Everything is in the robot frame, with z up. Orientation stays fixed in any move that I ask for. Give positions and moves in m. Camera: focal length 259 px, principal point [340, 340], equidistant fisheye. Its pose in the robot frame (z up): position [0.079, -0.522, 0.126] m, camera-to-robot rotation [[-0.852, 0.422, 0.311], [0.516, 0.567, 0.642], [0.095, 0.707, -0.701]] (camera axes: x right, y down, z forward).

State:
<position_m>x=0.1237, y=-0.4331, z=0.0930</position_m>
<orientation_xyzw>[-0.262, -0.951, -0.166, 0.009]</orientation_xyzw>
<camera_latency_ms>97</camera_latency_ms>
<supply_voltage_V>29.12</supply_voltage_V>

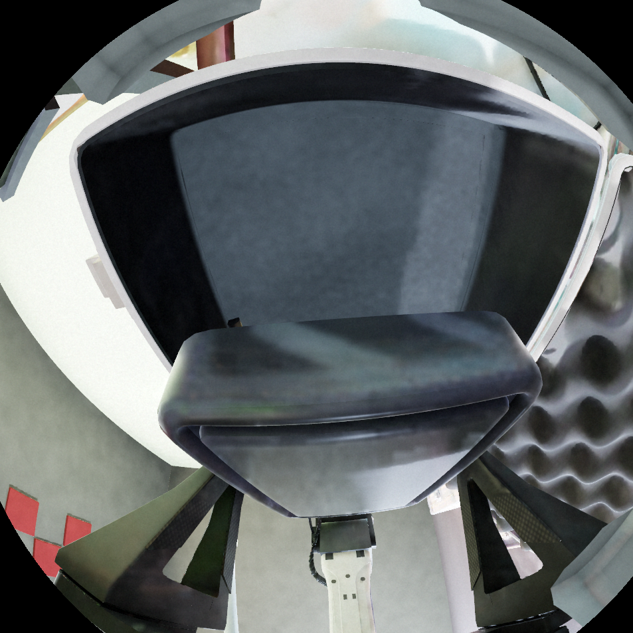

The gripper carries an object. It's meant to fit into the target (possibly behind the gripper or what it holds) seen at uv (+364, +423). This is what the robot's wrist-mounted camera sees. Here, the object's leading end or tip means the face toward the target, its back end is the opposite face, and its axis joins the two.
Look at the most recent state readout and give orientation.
[-0.262, -0.951, -0.166, 0.009]
